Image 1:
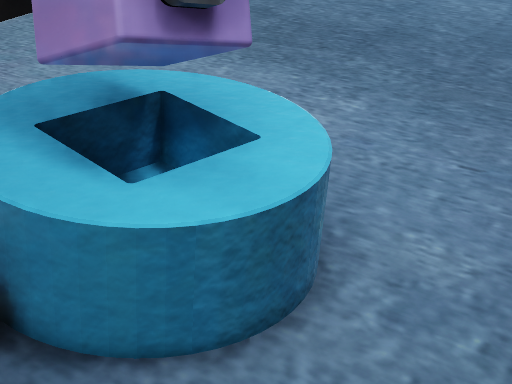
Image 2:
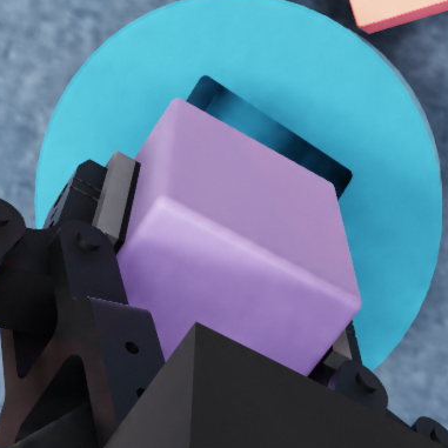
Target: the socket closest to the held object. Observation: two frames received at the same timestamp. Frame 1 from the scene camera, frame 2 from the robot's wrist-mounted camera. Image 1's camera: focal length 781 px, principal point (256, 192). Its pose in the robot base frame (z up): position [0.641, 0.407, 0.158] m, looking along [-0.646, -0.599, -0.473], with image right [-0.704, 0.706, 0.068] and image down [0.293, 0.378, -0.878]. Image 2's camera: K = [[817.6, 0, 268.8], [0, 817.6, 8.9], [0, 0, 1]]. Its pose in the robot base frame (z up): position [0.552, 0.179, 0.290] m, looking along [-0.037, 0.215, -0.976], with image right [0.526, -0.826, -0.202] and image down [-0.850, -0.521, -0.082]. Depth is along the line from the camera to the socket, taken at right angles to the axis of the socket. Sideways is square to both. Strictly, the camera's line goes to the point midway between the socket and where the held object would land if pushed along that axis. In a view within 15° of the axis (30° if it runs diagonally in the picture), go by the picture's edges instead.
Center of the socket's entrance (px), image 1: (148, 131)
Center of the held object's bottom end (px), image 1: (145, 56)
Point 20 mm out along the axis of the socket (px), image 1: (148, 76)
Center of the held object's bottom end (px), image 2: (205, 213)
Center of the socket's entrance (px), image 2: (227, 201)
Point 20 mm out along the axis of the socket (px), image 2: (209, 212)
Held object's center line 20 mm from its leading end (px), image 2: (203, 257)
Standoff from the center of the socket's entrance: 27.1 mm
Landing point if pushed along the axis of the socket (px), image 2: (230, 199)
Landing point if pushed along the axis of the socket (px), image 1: (145, 131)

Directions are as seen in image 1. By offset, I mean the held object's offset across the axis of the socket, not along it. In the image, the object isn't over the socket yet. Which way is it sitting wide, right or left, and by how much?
Left, 1.2 mm

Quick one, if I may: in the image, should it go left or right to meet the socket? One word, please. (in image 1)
right

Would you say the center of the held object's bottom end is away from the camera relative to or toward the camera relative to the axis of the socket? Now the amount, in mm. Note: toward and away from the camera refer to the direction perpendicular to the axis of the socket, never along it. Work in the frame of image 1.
0.5 mm toward

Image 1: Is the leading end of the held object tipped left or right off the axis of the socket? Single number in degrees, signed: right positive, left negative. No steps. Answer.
5

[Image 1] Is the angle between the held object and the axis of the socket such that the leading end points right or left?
Right

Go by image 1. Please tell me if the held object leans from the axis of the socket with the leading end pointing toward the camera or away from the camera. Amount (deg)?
26° toward

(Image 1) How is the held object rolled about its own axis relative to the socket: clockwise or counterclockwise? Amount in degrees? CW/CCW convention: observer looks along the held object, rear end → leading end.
2° clockwise
